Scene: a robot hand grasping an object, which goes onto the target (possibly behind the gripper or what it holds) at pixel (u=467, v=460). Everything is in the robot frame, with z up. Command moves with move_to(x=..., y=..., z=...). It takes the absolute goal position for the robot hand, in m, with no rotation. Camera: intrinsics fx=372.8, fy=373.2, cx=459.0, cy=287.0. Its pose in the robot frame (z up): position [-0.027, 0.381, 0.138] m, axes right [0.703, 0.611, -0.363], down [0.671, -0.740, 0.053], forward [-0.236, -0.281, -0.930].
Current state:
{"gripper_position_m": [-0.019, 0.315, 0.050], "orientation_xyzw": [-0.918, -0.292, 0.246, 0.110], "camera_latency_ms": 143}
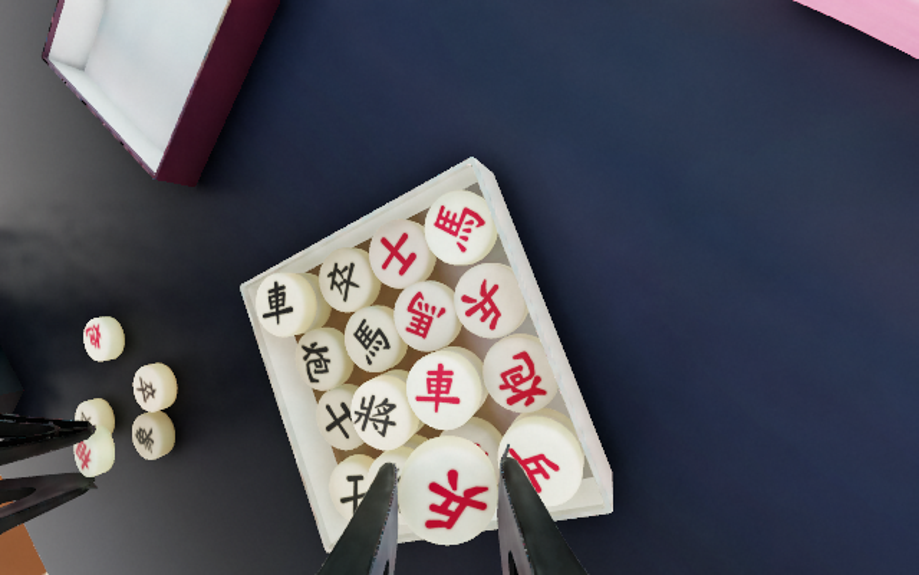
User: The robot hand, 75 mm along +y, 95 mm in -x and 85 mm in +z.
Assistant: move_to(x=-0.114, y=0.390, z=0.135)
